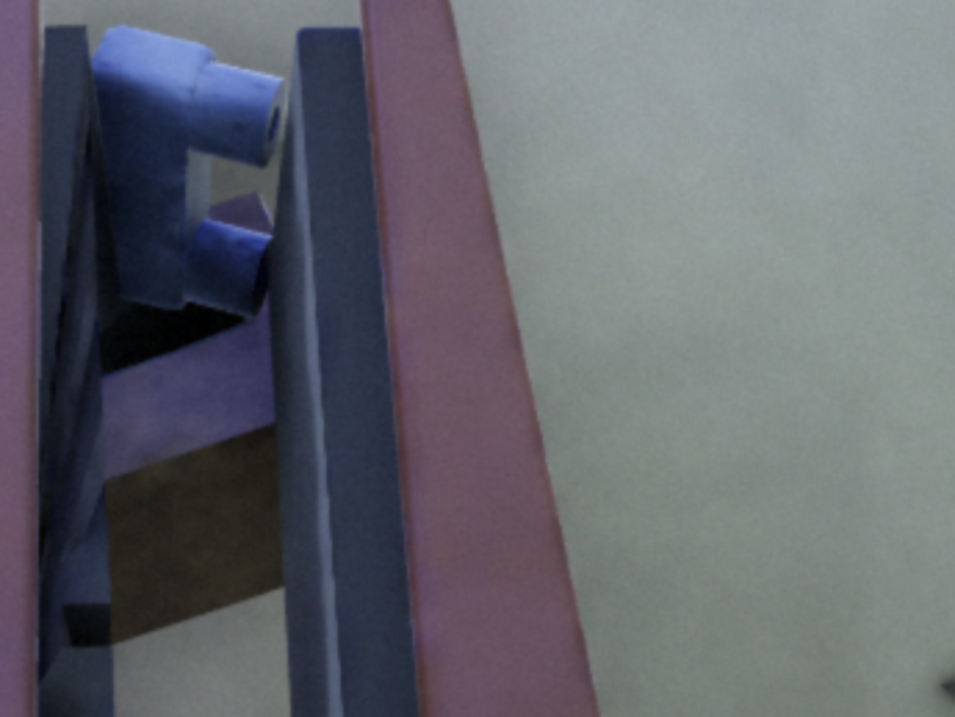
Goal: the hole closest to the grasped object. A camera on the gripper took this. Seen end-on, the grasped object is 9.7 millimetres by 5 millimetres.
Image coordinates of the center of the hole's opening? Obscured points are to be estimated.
(152, 319)
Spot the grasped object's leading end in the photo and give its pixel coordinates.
(178, 288)
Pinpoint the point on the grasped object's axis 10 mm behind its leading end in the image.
(181, 171)
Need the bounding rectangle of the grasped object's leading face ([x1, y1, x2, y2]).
[87, 237, 269, 333]
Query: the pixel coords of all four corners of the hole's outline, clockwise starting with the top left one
(58, 312), (222, 257), (249, 326), (80, 382)
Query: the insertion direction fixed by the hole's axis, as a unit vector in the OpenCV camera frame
[0.23, 0.72, 0.65]
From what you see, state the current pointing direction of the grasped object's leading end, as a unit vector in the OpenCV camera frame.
[0.02, 0.70, 0.71]
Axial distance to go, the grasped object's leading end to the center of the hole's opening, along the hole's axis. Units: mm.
9.3 mm
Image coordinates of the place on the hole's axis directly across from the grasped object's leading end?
(121, 216)
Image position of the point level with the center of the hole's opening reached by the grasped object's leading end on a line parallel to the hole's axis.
(208, 391)
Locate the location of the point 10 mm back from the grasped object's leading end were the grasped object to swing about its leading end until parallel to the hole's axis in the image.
(142, 166)
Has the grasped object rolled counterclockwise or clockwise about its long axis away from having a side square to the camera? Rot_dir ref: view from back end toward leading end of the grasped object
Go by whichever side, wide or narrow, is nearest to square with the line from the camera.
Clockwise
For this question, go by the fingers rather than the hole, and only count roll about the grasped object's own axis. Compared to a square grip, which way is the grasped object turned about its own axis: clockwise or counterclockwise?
Clockwise
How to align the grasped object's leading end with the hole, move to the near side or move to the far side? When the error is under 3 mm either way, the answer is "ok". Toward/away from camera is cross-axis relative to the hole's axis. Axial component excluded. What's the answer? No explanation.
Far side
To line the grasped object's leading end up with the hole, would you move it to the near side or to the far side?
Far side
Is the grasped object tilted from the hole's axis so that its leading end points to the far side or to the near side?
Far side
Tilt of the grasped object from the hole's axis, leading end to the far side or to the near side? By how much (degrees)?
Far side, 6°
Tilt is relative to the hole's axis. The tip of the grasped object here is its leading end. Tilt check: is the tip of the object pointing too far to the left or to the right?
left
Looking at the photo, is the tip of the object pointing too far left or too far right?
It's pointing too far left.
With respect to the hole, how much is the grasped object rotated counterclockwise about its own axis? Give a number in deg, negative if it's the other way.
-33
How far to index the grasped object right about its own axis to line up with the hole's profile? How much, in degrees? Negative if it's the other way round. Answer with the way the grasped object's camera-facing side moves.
+33
